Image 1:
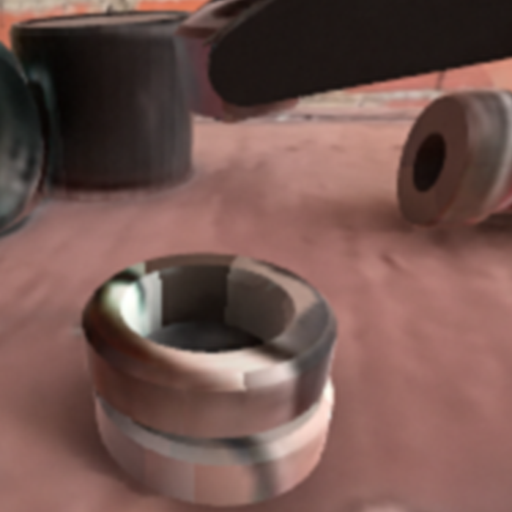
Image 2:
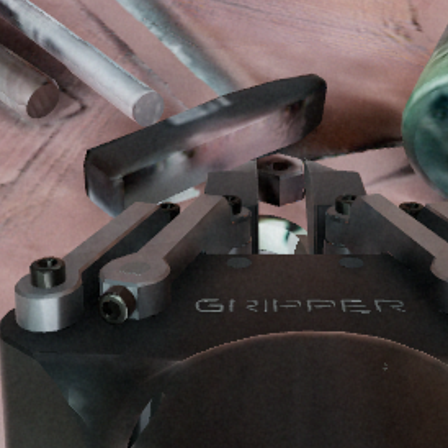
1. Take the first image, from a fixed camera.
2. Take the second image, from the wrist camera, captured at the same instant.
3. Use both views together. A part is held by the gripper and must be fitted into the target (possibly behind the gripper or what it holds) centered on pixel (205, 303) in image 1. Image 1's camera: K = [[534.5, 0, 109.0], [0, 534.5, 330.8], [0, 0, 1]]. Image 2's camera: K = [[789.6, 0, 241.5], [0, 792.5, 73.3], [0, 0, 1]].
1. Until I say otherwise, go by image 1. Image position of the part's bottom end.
[253, 98]
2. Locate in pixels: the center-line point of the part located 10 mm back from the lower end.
[243, 5]
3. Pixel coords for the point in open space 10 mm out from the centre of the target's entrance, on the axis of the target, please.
[208, 242]
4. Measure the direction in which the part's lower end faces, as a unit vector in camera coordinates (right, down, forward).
[0.28, 0.74, 0.62]
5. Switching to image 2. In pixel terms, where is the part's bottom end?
[278, 194]
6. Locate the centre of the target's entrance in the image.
[267, 252]
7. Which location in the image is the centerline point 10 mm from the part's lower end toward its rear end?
[278, 164]
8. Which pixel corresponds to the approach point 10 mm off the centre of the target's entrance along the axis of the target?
[271, 230]
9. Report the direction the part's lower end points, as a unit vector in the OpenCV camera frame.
[0.01, 0.93, 0.36]
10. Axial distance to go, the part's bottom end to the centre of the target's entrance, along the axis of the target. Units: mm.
28.9 mm
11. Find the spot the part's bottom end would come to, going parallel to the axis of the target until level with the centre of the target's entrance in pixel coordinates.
[266, 263]
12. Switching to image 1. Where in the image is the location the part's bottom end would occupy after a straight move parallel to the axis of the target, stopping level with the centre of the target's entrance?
[236, 303]
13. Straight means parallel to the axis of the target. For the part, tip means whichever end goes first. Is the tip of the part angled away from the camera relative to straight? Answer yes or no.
yes
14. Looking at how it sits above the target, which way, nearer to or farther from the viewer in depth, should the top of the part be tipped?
Away from the viewer
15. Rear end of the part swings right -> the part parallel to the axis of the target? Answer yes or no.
yes
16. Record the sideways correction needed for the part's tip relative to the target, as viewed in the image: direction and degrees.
Left, 11°
